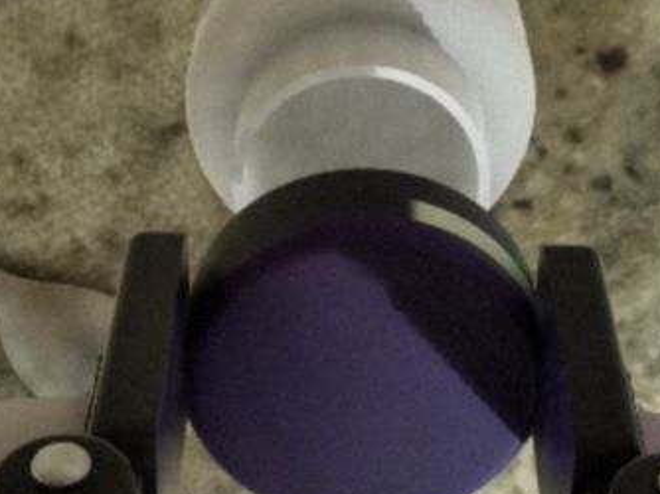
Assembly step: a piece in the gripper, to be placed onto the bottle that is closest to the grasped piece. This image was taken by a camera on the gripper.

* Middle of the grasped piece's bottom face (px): (362, 318)
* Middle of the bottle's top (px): (360, 185)
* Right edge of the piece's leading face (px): (536, 317)
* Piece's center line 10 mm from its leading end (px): (363, 370)
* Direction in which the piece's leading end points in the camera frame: [0.01, -0.57, 0.82]
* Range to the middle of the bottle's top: 18.9 cm
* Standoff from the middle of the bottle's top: 28.4 mm
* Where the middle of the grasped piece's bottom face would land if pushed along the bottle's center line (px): (361, 198)
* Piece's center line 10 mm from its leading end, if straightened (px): (363, 369)

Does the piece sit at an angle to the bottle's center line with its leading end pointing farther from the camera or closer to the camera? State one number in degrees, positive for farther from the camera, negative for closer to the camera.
0

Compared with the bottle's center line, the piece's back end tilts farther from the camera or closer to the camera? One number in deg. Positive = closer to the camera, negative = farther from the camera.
0

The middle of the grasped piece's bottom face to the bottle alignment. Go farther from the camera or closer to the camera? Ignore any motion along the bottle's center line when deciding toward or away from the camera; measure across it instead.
Closer

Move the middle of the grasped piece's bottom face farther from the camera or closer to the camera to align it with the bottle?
Closer
